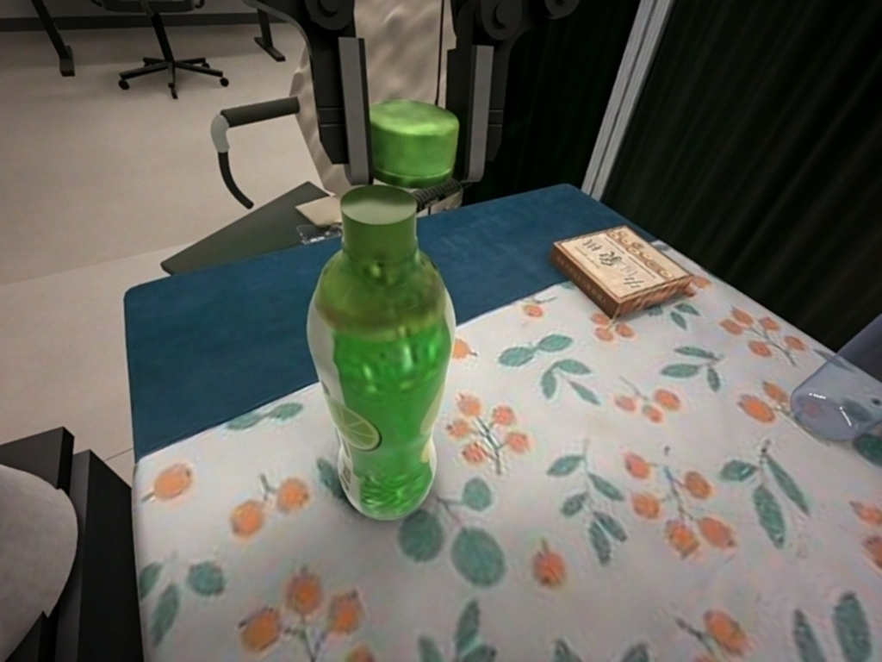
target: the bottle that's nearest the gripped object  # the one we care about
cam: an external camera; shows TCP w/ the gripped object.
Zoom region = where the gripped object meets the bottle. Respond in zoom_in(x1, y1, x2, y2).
zoom_in(330, 80, 540, 290)
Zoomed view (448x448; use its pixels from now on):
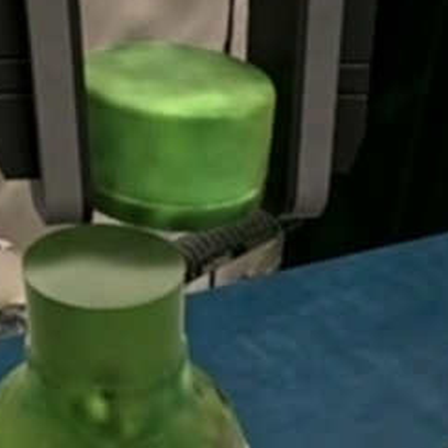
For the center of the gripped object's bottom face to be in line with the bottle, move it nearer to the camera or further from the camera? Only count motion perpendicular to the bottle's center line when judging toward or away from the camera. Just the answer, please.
nearer
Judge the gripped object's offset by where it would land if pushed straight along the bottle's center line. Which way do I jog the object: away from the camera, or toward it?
toward
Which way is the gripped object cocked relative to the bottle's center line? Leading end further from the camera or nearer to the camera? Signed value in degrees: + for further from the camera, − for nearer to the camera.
-1
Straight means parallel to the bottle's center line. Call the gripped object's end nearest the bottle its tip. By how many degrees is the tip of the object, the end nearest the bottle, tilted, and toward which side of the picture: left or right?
2° to the left
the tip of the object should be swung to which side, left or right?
right
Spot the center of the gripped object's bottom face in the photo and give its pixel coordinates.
(169, 187)
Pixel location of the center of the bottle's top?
(104, 262)
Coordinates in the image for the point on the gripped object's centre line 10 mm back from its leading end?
(172, 122)
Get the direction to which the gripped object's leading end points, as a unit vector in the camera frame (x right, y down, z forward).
[-0.11, 0.70, 0.71]
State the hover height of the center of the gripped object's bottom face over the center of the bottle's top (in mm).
8
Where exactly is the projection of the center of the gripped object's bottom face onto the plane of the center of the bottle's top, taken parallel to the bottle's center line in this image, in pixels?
(168, 232)
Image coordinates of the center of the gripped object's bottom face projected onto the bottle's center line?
(102, 216)
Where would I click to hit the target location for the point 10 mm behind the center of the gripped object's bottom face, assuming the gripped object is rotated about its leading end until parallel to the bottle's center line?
(170, 122)
